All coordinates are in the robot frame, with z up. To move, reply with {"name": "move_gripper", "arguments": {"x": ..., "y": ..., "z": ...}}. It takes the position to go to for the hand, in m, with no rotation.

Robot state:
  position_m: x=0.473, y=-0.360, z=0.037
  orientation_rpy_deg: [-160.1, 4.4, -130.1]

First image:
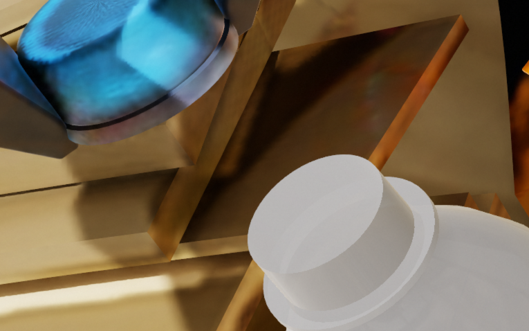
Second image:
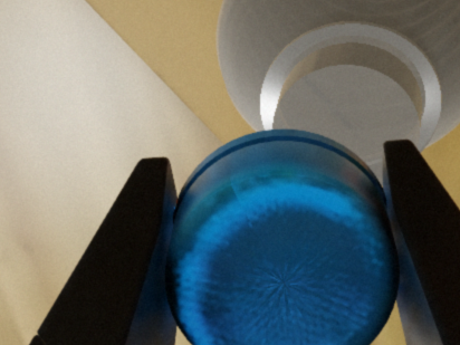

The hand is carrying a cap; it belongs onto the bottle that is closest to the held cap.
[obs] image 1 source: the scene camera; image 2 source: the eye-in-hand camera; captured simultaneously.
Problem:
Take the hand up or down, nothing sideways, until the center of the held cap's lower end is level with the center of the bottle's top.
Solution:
{"name": "move_gripper", "arguments": {"x": 0.473, "y": -0.360, "z": -0.002}}
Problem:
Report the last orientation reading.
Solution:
[-160.1, 4.4, -130.1]
